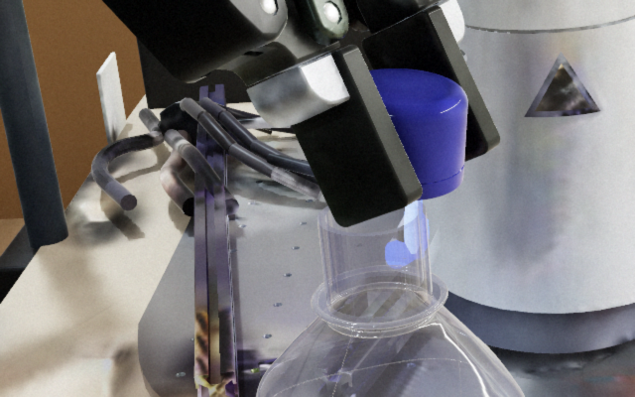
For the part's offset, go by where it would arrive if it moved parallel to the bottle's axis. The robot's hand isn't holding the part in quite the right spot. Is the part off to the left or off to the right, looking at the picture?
It's off to the right.

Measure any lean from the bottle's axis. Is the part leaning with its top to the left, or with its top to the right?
Top to the right

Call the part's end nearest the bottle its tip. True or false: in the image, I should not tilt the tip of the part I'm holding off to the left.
True

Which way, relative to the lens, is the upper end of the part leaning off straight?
Toward the lens

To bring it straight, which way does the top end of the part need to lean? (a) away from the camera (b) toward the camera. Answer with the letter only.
a

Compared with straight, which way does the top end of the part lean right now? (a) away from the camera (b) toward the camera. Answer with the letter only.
b

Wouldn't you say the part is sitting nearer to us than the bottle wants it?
No

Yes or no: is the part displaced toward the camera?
No

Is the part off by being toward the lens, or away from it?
Away from the lens, 11.6 mm.
